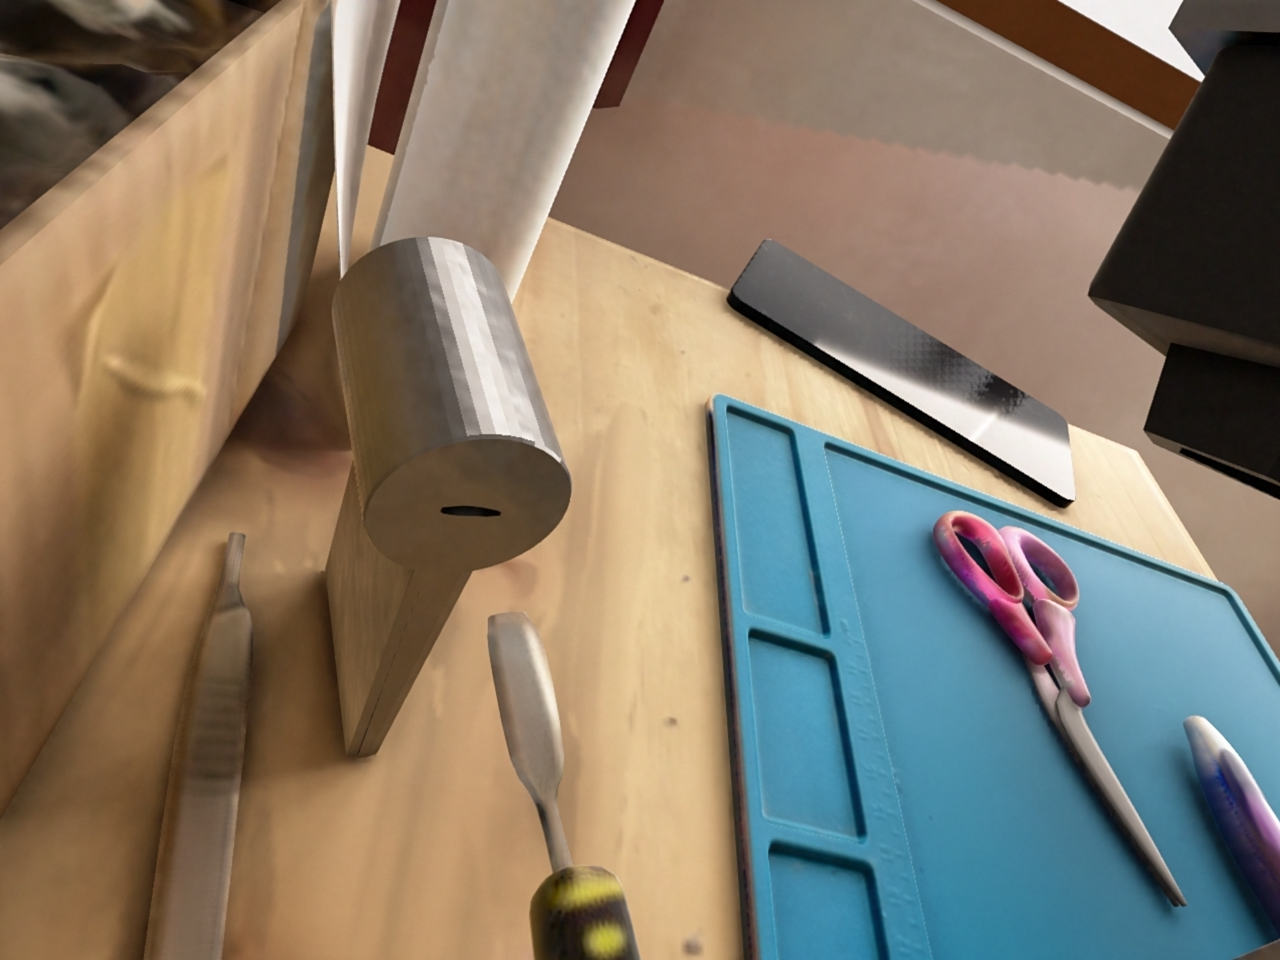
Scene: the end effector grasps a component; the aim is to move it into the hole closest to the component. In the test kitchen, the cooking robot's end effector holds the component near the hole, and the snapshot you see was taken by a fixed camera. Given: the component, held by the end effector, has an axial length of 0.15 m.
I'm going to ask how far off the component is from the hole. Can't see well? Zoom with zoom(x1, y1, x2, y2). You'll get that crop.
zoom(360, 460, 740, 840)
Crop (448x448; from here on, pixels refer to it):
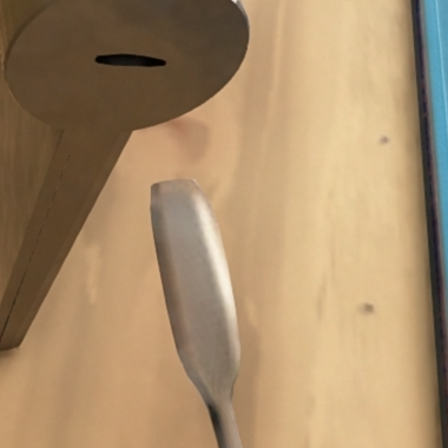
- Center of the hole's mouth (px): (131, 60)
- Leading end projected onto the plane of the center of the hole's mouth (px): (148, 80)
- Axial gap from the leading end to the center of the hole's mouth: 14.9 mm

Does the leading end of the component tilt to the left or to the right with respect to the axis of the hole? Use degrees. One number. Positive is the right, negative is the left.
0.5
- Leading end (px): (173, 179)
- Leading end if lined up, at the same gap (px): (156, 161)
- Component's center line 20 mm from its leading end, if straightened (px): (214, 338)
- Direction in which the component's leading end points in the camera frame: [-0.29, -0.74, 0.60]
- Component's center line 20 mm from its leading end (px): (213, 339)

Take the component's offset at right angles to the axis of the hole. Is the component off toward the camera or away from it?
away

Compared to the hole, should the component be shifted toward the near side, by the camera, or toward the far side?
Toward the near side, 4.7 mm.
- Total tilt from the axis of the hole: 0.5°
